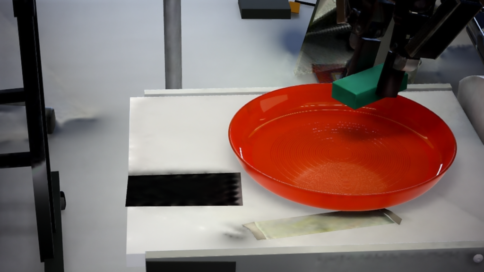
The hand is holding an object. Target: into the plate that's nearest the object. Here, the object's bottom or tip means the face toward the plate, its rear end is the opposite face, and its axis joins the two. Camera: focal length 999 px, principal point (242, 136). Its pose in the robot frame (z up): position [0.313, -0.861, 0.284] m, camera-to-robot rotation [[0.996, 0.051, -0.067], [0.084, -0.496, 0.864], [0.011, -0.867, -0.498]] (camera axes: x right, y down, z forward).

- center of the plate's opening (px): (342, 135)
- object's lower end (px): (369, 93)
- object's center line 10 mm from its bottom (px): (370, 82)
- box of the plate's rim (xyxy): [232, 85, 454, 196]
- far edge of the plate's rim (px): (347, 85)
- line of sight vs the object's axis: 63 deg
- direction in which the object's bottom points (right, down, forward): [-0.01, 0.87, 0.50]
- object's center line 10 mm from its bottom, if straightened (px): (370, 82)
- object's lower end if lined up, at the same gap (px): (344, 112)
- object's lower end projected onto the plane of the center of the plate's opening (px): (367, 116)
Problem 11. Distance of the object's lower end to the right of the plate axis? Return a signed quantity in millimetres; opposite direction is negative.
+19
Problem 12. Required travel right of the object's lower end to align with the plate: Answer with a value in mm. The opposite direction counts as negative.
-19
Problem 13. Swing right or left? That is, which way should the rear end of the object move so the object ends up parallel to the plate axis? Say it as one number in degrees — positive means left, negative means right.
0
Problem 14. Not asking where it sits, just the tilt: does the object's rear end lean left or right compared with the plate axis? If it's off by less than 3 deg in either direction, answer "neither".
neither
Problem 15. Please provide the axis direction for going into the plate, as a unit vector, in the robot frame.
[0.00, 0.00, -1.00]
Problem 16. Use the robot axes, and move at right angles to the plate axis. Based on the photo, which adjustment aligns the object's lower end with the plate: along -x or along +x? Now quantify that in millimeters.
-x, 21 mm
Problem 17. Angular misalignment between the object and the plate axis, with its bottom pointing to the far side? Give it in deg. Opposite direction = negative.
0
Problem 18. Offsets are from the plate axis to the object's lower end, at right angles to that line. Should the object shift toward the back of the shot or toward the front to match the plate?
Toward the front
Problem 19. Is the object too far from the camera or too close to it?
Too far from the camera, by 36 mm.
